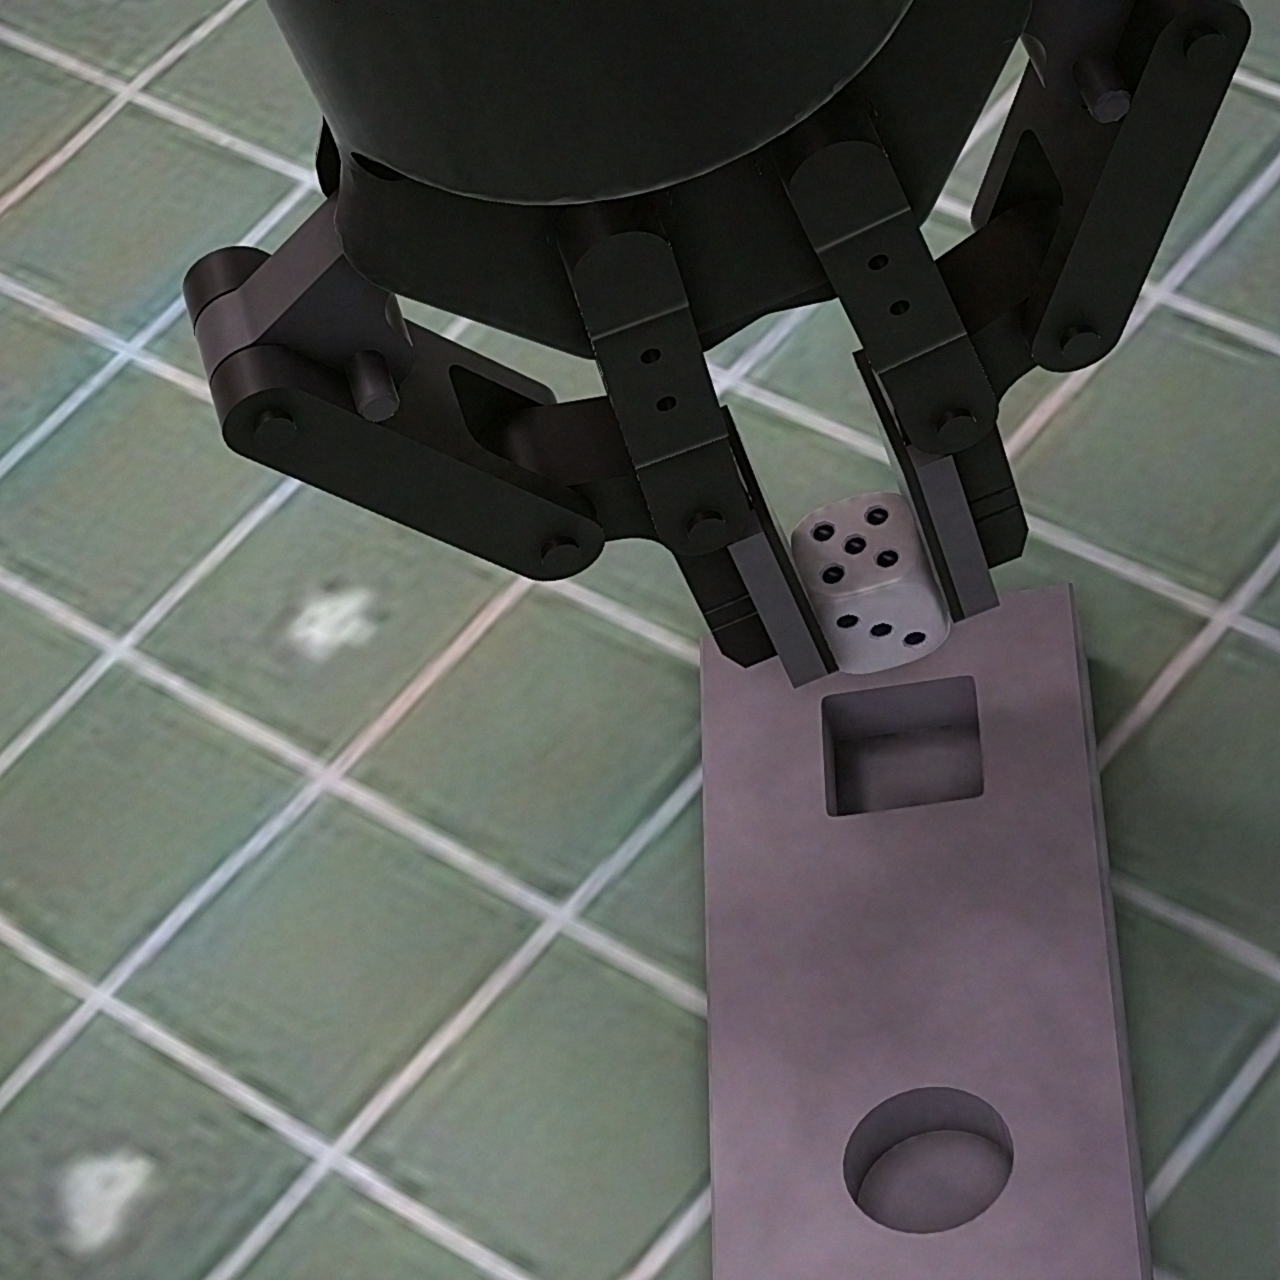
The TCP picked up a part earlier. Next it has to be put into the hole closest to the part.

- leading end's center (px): (885, 620)
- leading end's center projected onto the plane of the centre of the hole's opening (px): (911, 721)
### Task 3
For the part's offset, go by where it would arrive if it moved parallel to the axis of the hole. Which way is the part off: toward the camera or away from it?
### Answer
Away from the camera, 3.7 mm.
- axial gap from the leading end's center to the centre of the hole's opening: 22.3 mm
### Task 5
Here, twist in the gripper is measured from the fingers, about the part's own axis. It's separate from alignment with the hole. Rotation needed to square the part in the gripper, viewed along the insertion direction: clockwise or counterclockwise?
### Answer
Counterclockwise
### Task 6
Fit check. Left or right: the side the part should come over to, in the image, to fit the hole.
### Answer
Left
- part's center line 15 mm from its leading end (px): (859, 555)
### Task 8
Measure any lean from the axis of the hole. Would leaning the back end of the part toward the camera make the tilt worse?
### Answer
Yes
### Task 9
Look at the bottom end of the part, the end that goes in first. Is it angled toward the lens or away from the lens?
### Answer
away
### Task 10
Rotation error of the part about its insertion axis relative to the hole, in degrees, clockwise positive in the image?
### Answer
-7
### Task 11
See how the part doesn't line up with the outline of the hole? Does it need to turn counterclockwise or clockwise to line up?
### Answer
clockwise
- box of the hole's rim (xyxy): [820, 673, 985, 818]
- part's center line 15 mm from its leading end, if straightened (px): (867, 549)
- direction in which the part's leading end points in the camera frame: [0.29, 0.58, 0.76]
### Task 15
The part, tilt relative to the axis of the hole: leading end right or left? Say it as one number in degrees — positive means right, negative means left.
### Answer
5
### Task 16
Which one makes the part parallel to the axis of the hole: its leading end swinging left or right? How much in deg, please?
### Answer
left, 5 deg
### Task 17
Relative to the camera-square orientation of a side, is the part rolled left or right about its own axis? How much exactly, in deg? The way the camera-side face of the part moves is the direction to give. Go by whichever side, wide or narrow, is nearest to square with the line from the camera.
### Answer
left, 7 deg
